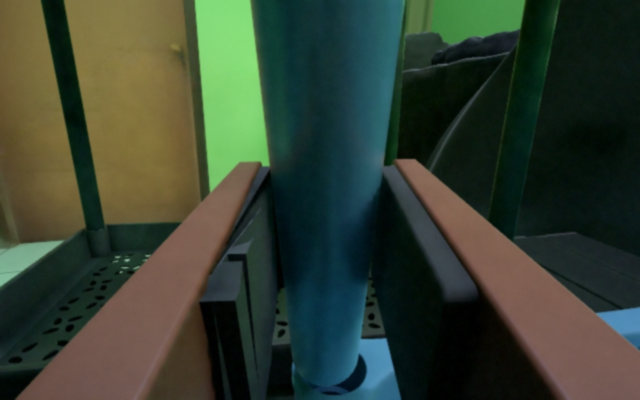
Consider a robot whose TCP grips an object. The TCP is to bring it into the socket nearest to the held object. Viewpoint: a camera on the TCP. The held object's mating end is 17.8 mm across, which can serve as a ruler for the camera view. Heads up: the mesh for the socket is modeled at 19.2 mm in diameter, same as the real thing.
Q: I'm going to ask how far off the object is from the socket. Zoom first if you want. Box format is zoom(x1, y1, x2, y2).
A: zoom(150, 80, 470, 400)
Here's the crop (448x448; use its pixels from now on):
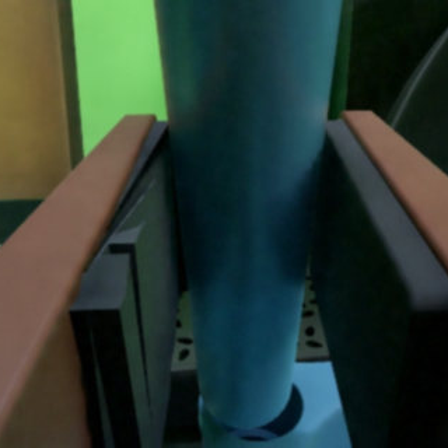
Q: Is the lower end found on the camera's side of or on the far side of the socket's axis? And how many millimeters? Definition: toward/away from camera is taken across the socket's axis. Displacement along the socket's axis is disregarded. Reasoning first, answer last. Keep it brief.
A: Lower end at (245, 385), socket at (255, 399)
Gap along the axis ≈ 7.0 mm
Pushed straight in, it lands at (244, 414)
Its miss has a component of 15.7 px towards the camera
Scale that way ≈ 3.9 px/mm
Offset = 15.7 / 3.9 = 4.0 mm
Answer: 4.0 mm to the camera's side
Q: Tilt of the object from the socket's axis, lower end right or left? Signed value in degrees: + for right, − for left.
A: 0
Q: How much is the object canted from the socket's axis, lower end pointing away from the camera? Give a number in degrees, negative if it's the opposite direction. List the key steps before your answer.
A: If it were straight, the object would be seen about 48° from end-on
It's seen about 32° from end-on
Its rear end leans 48 - 32 = 16° towards the camera, so its lower end points away from the camera
Answer: 16
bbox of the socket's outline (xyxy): [208, 366, 303, 439]
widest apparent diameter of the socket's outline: 95 px
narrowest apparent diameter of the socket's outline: 73 px
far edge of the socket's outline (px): (256, 366)
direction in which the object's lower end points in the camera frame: [0.00, 0.84, 0.55]
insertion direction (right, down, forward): [-0.02, 0.96, 0.28]
